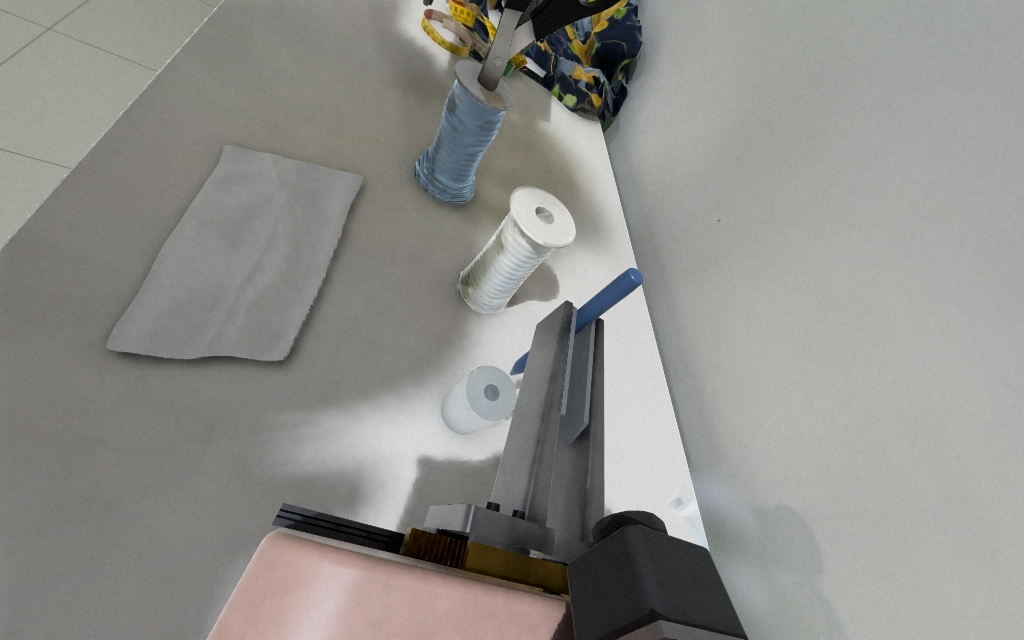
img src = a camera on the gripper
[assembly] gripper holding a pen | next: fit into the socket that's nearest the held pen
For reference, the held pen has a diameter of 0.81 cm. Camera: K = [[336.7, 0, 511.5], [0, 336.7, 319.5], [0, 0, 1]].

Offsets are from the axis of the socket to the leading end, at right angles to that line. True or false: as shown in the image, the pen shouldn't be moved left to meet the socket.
True
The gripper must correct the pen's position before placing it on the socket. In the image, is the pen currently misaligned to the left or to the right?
To the left
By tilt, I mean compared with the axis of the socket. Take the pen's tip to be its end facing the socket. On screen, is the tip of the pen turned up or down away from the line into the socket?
down
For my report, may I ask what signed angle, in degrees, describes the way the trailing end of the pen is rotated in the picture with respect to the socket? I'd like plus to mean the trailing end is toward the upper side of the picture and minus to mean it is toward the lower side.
+4°
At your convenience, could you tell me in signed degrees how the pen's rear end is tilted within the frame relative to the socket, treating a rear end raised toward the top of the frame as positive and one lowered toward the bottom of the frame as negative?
+4°
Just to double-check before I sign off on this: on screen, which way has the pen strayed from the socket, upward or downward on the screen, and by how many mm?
Upward, 3 mm
